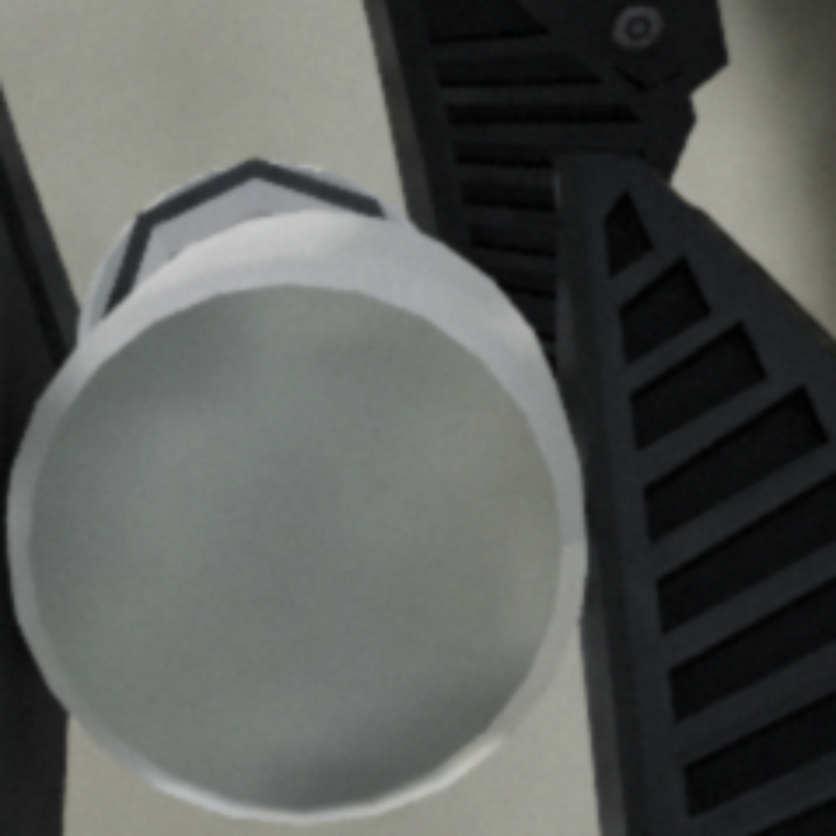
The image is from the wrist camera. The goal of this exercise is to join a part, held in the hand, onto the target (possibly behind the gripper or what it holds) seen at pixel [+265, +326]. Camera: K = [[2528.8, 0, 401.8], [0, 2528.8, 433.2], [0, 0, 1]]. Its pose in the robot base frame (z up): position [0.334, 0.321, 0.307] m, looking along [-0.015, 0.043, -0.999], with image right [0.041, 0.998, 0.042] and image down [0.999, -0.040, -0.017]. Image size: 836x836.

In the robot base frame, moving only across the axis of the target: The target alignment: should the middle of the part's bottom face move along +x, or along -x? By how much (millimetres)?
-x, 10.3 mm
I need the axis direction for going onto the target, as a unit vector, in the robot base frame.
[0.00, 0.00, -1.00]
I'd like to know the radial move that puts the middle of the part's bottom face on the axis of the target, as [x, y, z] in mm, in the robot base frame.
[-10.3, -3.3, 0.0]
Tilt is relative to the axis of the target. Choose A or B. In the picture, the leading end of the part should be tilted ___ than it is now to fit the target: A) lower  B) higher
A
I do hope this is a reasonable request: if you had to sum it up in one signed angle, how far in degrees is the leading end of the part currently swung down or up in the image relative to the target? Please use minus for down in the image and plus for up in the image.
+11°
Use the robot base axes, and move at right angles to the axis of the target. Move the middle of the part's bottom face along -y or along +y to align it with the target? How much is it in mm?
-y, 3.3 mm
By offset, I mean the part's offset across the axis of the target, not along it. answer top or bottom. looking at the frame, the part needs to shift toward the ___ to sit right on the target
top
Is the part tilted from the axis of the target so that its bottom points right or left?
Right
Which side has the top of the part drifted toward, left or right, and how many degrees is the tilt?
Left, 3°
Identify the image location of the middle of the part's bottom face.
[319, 458]
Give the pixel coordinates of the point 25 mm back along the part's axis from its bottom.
[295, 547]
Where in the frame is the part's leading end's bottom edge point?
[322, 699]
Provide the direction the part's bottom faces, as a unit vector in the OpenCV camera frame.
[0.02, -0.17, 0.99]
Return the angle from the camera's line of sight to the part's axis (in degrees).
11°
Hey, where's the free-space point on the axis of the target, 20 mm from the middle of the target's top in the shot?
[262, 308]
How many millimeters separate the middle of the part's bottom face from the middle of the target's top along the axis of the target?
Unclear when looking along the axis: about 27 to 47 mm. A side view would settle it.
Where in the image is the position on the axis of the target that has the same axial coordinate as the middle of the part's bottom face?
[259, 293]
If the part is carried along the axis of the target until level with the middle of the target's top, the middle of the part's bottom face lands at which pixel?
[315, 462]
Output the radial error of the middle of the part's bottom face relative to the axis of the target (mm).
10.8 mm
